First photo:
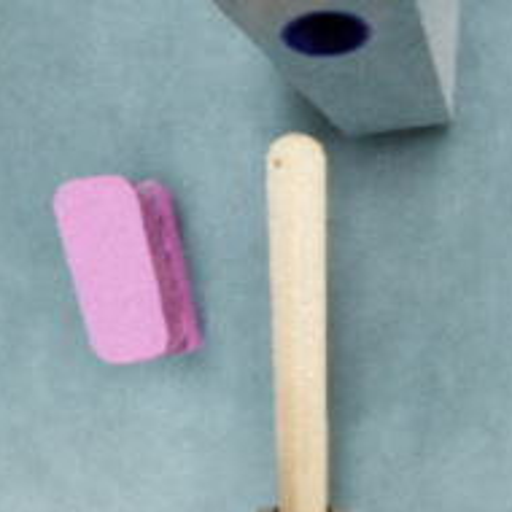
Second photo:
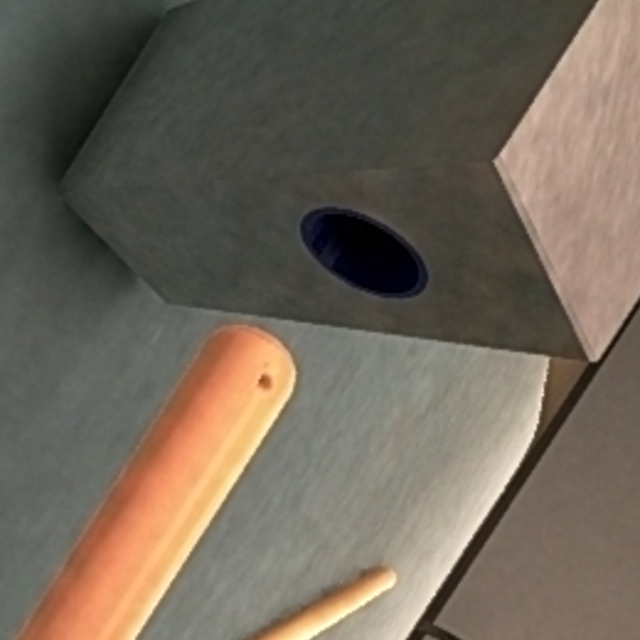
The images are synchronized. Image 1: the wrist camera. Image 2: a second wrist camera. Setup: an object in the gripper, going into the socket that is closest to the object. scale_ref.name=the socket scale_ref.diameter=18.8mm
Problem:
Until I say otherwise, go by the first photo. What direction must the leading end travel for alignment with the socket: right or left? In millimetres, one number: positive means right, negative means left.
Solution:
7.8

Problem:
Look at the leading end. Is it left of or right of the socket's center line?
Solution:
Left

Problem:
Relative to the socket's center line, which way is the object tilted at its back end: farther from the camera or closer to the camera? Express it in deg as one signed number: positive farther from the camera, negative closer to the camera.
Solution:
0

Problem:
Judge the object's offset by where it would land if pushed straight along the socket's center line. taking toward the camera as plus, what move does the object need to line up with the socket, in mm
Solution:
+2.1 mm

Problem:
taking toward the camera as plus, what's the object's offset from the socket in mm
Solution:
-2.1 mm
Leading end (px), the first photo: [295, 136]
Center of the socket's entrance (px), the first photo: [325, 35]
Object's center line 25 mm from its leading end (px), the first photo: [297, 242]
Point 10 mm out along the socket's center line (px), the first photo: [326, 84]
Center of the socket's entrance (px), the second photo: [362, 255]
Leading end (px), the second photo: [265, 338]
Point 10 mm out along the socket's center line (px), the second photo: [326, 310]
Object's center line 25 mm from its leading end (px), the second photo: [175, 481]
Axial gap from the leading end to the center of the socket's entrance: 20.6 mm
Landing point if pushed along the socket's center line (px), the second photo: [341, 220]
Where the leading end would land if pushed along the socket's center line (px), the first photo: [293, 40]

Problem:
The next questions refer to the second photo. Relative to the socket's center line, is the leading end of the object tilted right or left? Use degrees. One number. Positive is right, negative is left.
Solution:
0

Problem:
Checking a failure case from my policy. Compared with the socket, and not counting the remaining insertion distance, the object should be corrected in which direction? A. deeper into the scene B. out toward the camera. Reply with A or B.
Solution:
A

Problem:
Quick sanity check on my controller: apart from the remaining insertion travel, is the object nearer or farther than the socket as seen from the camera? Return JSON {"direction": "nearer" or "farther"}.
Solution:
{"direction": "nearer"}
